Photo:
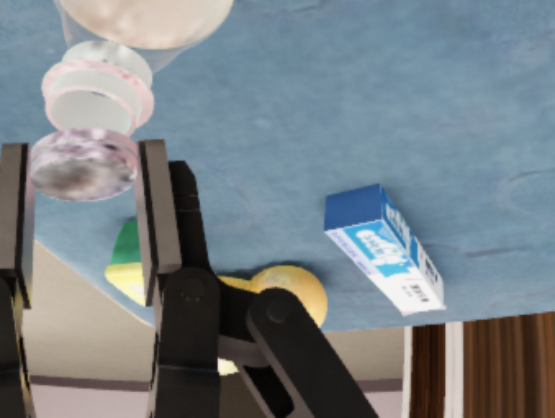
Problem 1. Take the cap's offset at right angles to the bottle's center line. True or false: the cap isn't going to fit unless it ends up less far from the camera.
True
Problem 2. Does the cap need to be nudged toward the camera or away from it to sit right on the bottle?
Toward it
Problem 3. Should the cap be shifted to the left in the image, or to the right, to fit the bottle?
It should be shifted to the left.
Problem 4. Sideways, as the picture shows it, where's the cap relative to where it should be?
Too far right
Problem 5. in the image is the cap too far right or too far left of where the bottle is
too far right
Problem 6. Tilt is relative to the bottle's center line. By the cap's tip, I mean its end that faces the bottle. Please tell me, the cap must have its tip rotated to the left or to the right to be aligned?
To the right.
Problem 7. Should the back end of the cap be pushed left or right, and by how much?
Left, 15°
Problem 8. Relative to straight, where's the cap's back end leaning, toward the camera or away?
It's leaning away from the camera.
